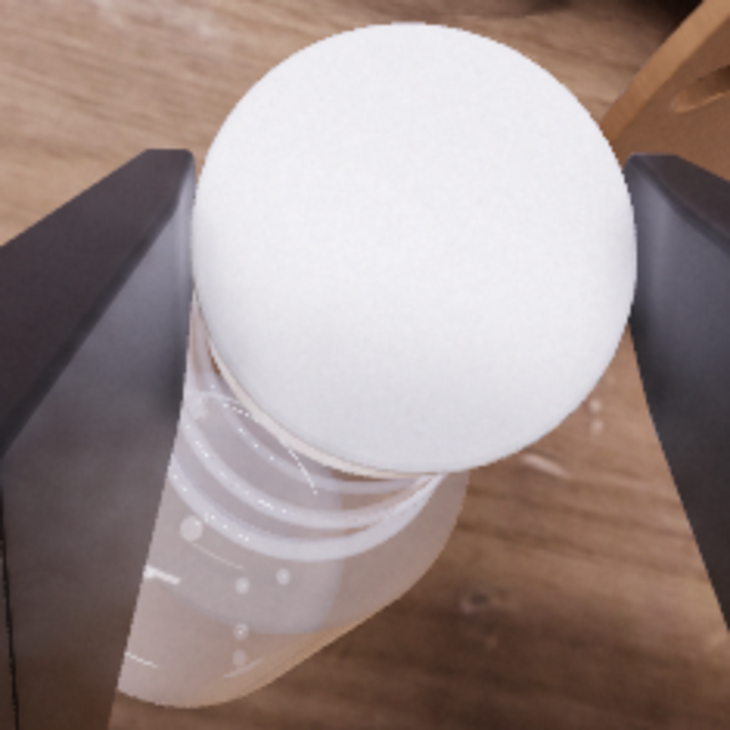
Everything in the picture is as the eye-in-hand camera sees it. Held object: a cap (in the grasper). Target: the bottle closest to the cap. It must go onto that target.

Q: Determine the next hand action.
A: Tilt the cap's top 12.9° right and 16.1° up in the image, pivoting on its leading end. Move the cap 3 mm down in the image. Then push it straight on.
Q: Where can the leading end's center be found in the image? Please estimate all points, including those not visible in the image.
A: (393, 268)
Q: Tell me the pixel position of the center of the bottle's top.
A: (351, 330)
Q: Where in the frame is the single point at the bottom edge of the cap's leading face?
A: (393, 478)
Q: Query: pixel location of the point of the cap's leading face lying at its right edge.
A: (589, 287)
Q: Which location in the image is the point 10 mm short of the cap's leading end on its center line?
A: (405, 250)
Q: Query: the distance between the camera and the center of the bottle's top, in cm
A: 13.0 cm
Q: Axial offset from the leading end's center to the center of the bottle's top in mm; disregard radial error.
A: 9 mm
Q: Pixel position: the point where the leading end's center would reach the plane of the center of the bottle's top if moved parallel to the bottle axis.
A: (365, 304)
